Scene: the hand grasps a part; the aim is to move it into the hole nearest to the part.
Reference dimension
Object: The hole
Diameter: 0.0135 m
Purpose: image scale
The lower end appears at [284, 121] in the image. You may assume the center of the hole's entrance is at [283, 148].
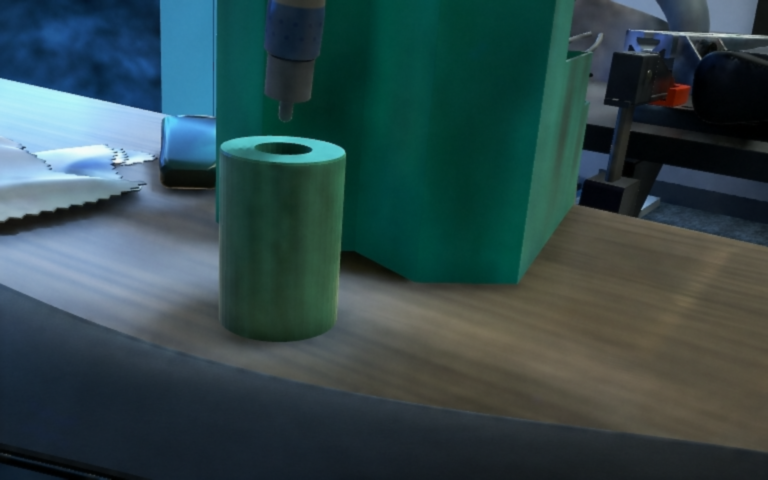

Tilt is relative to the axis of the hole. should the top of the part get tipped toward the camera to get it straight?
no
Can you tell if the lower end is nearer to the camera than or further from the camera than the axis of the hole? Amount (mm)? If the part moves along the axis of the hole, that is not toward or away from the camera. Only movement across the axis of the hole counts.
Nearer, 2 mm
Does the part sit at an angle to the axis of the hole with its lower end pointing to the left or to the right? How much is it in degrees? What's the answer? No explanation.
Left, 4°
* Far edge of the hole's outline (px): [283, 142]
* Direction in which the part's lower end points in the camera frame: [-0.16, 0.87, 0.47]
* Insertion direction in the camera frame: [-0.07, 0.95, 0.32]
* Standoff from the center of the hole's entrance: 7 mm
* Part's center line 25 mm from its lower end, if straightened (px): [288, 7]
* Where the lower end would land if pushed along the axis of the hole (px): [283, 149]
